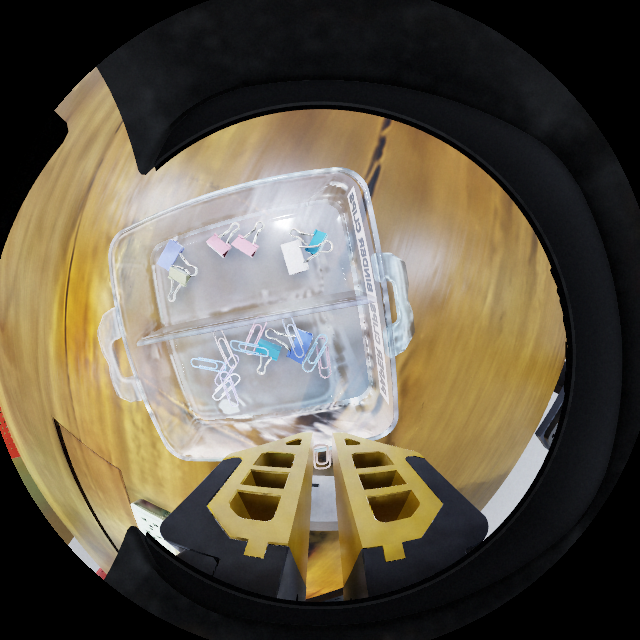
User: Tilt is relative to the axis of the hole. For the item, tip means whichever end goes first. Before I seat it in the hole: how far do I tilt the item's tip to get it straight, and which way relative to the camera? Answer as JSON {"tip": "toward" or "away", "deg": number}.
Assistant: {"tip": "toward", "deg": 5}

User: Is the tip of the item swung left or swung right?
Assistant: It's swung right.

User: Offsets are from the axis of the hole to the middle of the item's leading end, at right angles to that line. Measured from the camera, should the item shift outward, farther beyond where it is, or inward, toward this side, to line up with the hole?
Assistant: Outward

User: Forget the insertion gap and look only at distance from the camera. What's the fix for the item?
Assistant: Move it away from the camera.

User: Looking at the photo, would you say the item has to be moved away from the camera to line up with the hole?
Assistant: Yes

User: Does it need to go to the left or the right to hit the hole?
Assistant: left

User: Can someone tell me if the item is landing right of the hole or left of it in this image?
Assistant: It's landing right of it.
